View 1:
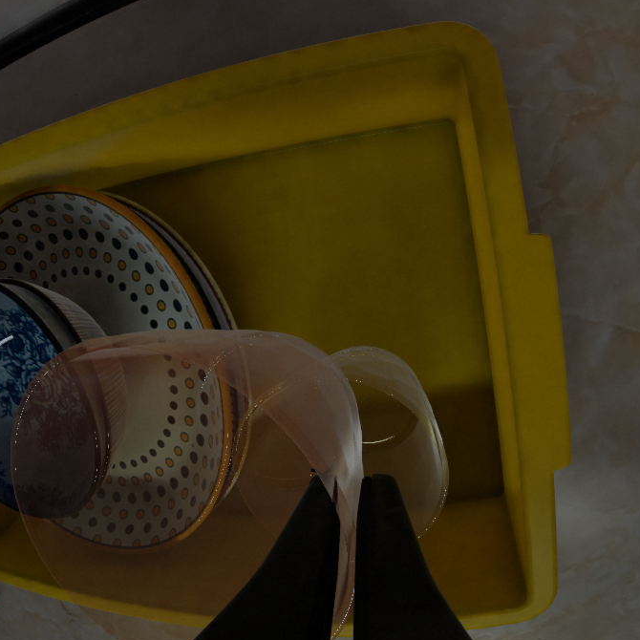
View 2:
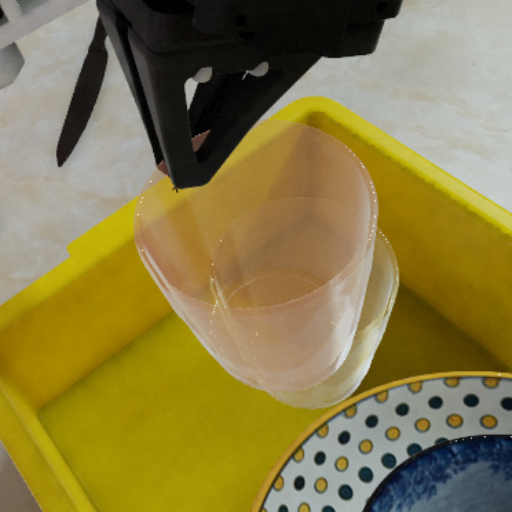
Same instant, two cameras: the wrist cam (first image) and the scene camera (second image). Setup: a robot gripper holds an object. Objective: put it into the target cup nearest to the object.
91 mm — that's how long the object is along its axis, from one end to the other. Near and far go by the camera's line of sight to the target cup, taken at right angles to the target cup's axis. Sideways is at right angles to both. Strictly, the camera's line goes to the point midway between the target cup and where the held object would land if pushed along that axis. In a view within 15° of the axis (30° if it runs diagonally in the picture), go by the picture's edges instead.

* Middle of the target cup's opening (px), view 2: x=300, y=267
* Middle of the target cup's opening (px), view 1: x=336, y=477
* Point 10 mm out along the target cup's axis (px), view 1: x=331, y=490
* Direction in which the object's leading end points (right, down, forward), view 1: [0.04, 0.02, 1.00]
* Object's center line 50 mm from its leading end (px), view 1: x=224, y=466
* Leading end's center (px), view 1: x=275, y=414
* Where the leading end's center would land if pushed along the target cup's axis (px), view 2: x=278, y=328
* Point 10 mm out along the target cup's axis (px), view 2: x=299, y=255
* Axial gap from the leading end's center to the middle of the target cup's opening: 2.4 mm
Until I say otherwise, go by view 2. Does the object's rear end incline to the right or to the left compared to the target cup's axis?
Left
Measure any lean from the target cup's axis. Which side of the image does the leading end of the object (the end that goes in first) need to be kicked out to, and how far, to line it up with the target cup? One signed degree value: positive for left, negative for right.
3°
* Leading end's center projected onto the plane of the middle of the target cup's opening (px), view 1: x=277, y=412
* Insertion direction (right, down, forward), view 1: [0.06, -0.04, 1.00]
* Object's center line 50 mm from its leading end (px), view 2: x=263, y=267
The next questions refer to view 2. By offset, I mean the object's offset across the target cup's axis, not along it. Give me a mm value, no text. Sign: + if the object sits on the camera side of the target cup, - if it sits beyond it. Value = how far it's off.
31.5
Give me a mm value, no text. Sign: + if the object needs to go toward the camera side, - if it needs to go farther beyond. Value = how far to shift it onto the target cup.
-31.5
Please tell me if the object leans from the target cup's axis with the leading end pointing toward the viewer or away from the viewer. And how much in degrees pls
Away, 1°
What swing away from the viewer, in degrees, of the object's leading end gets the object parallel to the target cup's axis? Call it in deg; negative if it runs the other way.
-1
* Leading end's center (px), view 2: x=278, y=326
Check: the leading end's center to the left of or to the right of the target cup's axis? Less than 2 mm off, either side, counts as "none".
Left
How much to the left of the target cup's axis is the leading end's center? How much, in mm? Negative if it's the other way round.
11.6
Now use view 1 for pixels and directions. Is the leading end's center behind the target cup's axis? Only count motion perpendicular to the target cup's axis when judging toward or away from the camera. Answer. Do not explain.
No
